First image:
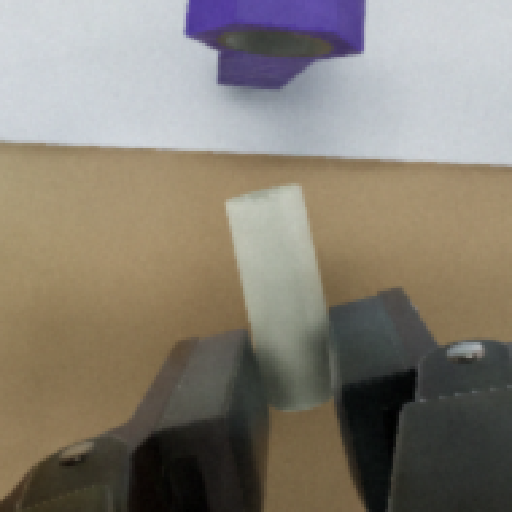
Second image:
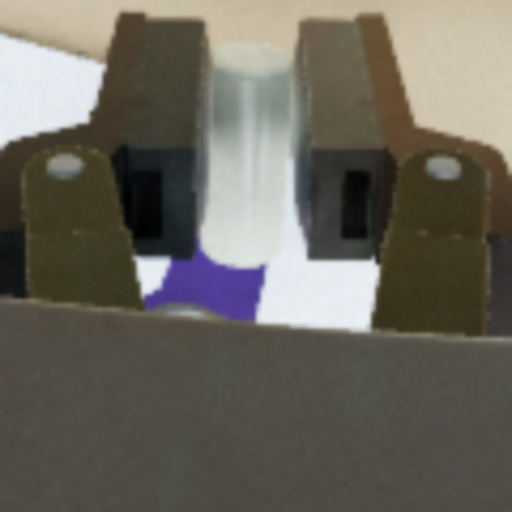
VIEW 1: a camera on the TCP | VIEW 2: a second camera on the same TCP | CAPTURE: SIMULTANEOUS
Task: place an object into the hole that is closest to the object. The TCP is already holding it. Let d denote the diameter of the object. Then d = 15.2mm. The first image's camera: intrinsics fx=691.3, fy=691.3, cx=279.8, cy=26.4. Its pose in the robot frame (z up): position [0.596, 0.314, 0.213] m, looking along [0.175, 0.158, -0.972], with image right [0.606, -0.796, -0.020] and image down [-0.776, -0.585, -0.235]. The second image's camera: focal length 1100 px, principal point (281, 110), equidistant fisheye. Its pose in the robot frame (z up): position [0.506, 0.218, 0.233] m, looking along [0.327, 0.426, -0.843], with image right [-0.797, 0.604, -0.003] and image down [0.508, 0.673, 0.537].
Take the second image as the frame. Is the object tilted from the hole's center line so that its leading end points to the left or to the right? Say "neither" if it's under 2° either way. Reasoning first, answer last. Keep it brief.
Leading end at (241, 245)
30 mm back along its center line: (248, 102)
If it were straight, that would be at (296, 121)
The difference has a component of 51.5 px to the left
At about 5.69 px/mm, that's 51.5 / 5.69 = 9.1 mm
Its back end leans asin(9.1 / 30) = 18° that way, so its leading end points to the right
Answer: Right
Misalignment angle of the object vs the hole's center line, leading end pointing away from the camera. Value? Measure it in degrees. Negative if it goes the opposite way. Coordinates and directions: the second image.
-3
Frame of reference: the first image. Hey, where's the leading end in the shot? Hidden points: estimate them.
(262, 193)
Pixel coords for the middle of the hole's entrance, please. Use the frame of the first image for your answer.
(275, 44)
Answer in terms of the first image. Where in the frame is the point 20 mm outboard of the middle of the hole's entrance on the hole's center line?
(267, 139)
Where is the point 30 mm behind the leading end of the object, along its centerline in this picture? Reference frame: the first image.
(295, 347)
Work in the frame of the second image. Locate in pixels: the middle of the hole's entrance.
(194, 346)
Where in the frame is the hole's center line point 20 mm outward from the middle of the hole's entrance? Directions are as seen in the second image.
(224, 278)
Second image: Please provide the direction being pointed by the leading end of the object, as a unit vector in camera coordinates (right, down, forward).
[-0.06, 0.90, 0.43]
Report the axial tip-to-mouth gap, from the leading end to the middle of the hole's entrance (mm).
30.8 mm
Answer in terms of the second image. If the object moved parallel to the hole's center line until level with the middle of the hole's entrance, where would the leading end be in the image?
(194, 353)
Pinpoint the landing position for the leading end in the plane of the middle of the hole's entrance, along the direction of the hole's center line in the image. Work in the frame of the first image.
(274, 42)
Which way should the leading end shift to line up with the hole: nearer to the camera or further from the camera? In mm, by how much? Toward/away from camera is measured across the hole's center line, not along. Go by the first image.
Further, 2.1 mm
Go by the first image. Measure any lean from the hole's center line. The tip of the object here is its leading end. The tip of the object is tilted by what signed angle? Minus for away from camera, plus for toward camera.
+6°
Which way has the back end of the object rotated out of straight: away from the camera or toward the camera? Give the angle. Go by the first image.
Away from the camera, 6°
